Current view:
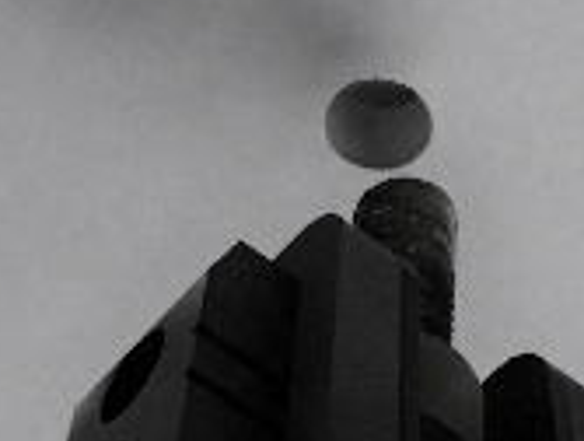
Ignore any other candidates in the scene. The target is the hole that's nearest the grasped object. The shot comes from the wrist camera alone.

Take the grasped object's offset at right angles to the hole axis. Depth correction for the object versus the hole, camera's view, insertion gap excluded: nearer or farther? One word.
nearer

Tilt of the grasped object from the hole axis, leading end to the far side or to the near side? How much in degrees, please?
0°

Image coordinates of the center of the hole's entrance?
(377, 125)

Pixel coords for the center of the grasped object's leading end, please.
(405, 217)

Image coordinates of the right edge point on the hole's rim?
(431, 130)

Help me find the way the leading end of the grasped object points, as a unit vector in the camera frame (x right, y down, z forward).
[0.08, -0.44, 0.90]

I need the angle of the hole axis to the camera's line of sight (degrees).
34°

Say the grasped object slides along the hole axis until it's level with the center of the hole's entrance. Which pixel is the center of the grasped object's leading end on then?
(410, 143)

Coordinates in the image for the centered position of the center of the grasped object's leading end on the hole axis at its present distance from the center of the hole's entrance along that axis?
(370, 198)
